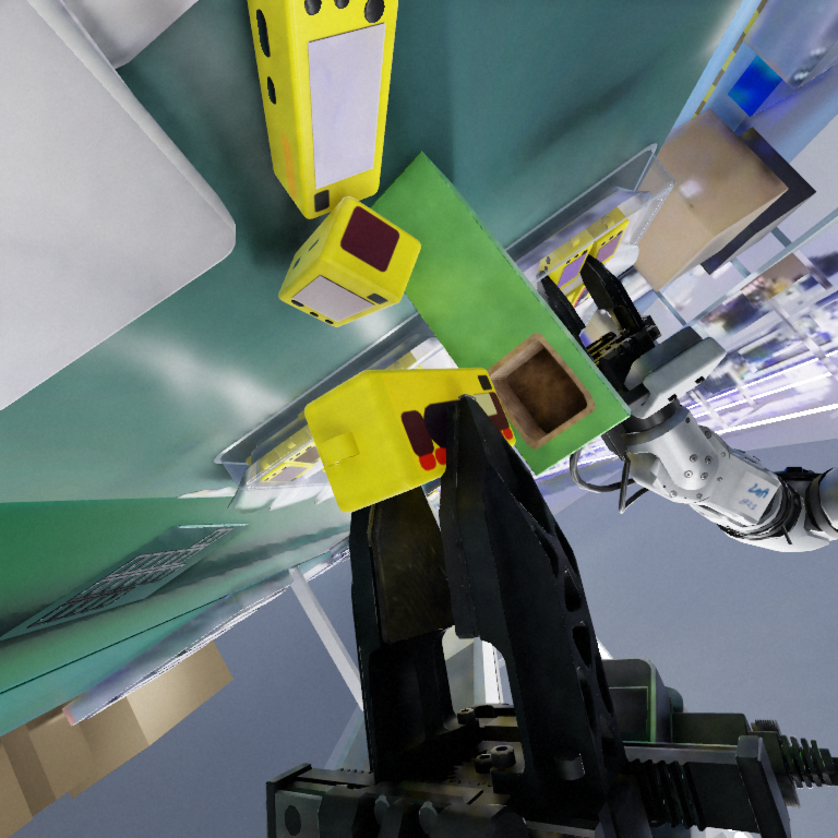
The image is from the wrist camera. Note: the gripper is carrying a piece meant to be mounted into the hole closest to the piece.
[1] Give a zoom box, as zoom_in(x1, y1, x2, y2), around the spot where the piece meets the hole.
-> zoom_in(280, 210, 680, 610)
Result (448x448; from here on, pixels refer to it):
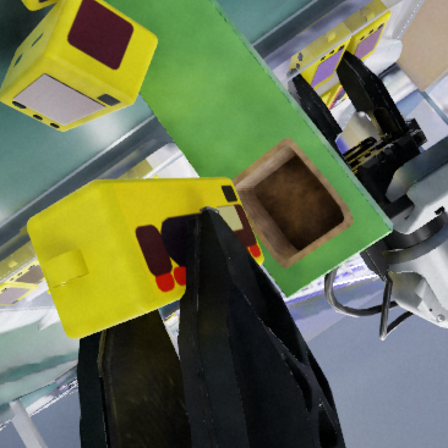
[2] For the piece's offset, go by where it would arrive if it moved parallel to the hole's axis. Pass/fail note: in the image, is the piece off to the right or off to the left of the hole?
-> Off to the left
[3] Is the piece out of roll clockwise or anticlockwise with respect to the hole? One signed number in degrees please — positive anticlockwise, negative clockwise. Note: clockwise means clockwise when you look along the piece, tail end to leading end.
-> -13
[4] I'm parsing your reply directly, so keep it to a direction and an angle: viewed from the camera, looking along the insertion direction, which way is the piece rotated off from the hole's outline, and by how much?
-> clockwise 13°
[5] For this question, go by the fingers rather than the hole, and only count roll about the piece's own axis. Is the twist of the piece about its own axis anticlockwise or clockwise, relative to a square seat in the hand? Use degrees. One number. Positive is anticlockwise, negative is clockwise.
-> 3
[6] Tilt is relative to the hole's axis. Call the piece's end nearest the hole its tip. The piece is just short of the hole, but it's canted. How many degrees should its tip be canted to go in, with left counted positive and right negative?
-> +7°
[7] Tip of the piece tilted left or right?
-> Right
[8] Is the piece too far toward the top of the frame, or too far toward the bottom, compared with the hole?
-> Too far toward the bottom
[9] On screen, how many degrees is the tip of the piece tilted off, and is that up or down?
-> 2°, up
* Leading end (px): [219, 231]
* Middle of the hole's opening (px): [286, 203]
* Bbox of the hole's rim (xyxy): [230, 142, 348, 262]
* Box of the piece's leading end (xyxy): [174, 175, 267, 284]
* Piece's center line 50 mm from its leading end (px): [112, 255]
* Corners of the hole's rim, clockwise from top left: [230, 189], [290, 142], [348, 218], [283, 262]
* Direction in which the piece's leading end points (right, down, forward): [0.53, -0.10, 0.84]
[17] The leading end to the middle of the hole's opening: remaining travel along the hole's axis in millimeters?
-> Can't tell exactly from nearly end-on: probably 8 to 25 mm. A side view would help.
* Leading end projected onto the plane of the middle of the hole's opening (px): [239, 226]
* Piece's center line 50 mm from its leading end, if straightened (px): [139, 250]
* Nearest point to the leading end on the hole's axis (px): [271, 205]
